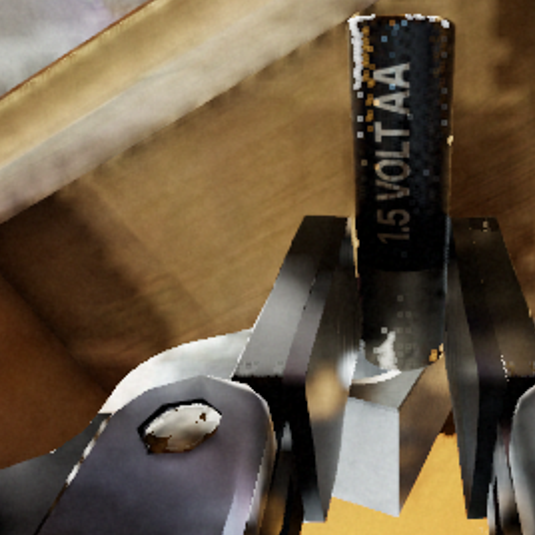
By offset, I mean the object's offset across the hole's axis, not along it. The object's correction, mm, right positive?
-7.2 mm
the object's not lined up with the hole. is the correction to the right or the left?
to the left
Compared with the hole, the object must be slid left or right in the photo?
Left
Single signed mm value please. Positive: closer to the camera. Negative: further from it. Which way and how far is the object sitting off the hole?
4.6
